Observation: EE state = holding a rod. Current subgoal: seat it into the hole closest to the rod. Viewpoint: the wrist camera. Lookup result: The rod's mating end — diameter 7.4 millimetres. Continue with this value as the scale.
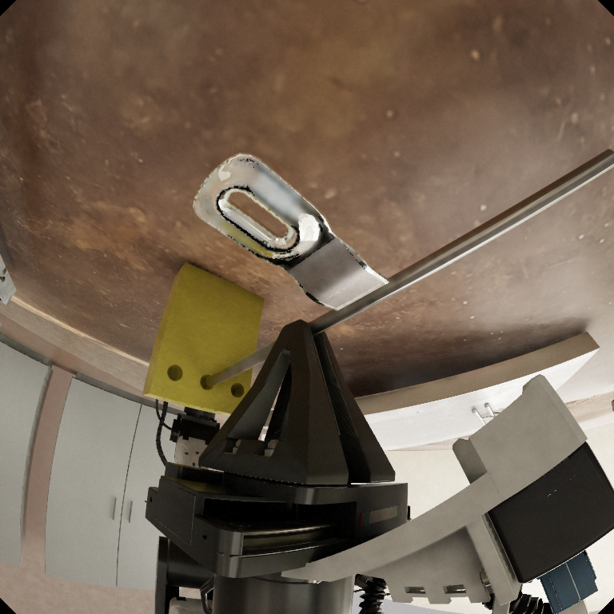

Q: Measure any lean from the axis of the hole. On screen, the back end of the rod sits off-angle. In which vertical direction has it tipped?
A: Up
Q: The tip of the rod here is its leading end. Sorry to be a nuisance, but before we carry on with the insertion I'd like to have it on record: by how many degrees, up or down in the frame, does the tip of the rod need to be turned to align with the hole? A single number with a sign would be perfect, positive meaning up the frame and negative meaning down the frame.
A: +8°
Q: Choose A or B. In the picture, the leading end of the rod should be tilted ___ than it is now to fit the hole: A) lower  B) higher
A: B
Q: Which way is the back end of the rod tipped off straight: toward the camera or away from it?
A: The back end is tipped away from the camera.
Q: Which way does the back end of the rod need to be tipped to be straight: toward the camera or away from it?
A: The back end needs to be tipped toward the camera.
